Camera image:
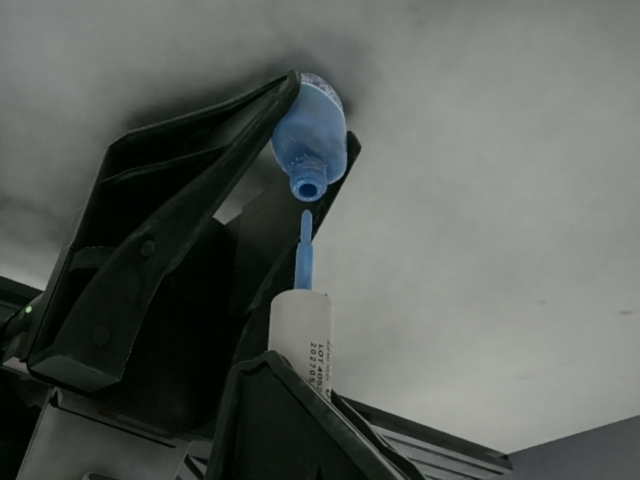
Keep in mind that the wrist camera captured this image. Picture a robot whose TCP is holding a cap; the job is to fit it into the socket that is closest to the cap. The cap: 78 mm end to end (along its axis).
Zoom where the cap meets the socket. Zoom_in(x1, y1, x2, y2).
zoom_in(200, 120, 380, 300)
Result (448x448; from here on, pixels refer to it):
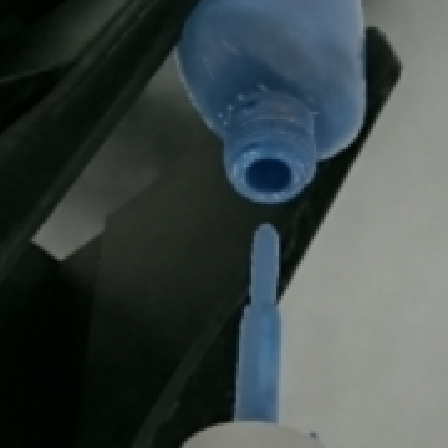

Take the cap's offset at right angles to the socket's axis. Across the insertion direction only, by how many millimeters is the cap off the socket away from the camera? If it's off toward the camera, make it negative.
-7.0 mm
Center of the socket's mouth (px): (269, 175)
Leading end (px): (266, 227)
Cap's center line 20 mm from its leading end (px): (260, 356)
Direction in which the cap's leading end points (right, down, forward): [0.02, -0.77, 0.63]

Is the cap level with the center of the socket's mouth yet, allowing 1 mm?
No
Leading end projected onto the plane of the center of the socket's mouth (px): (269, 137)
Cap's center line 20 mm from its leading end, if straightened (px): (263, 355)
